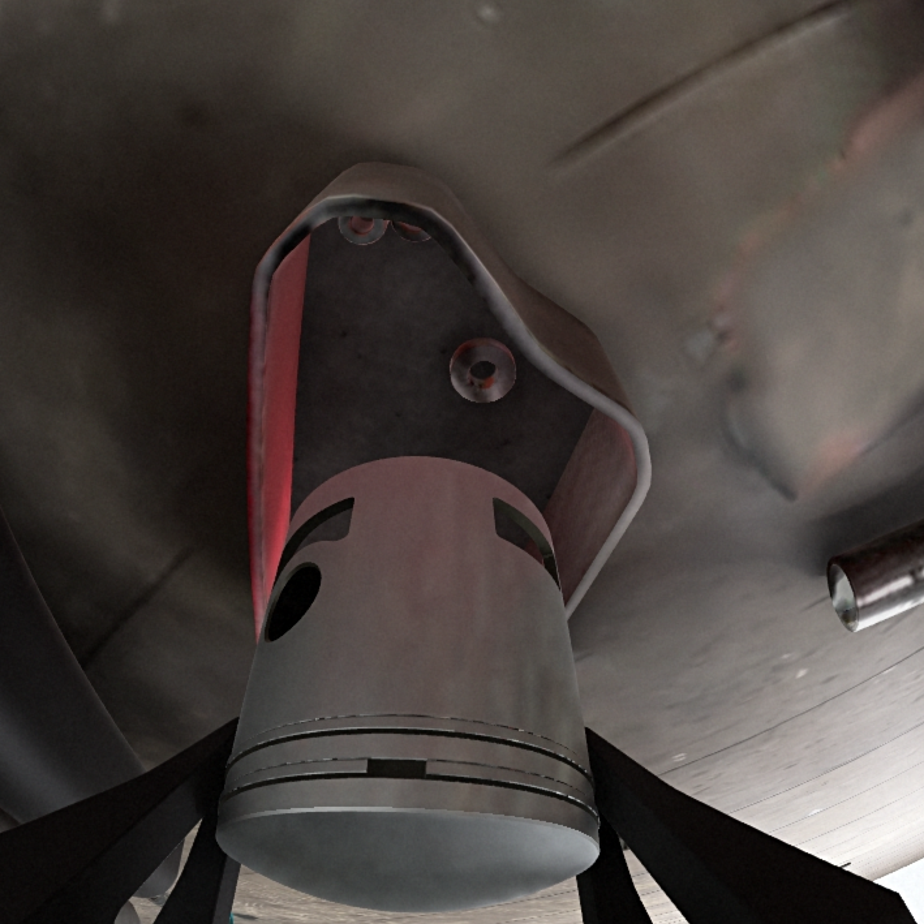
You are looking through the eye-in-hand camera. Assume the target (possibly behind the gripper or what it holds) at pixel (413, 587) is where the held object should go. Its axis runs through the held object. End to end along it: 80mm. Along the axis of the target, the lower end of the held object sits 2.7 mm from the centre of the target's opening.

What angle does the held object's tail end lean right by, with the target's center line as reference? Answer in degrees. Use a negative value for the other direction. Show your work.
Leading end at [418, 566]
50 mm back along its center line: [411, 753]
If it were straight, that would be at [413, 753]
The difference has a component of 2.5 px left
At about 5.19 px/mm, that's 2.5 / 5.19 = 0.5 mm
Its tail end leans asin(0.5 / 50) = 1° that way, so its leading end points right
Answer: -1
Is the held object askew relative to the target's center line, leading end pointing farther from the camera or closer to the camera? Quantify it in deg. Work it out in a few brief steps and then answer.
If it were straight, the held object would be seen about 46° from end-on
It's seen about 46° from end-on
Its tail end leans 46 - 46 = 0°
Answer: 0 deg
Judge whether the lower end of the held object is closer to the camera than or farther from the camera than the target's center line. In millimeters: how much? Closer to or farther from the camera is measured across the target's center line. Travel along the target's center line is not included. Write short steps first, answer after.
Leading end at [418, 566], target at [413, 587]
Gap along the axis ≈ 2.7 mm
Pushed straight in, it lands at [419, 558]
Its miss has a component of 28.6 px closer to the camera
Scale that way ≈ 2.64 px/mm
Offset = 28.6 / 2.64 = 10.8 mm
Answer: closer, 10.8 mm
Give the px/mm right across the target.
3.8
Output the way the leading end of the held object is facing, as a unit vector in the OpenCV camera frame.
[0.02, -0.69, 0.73]
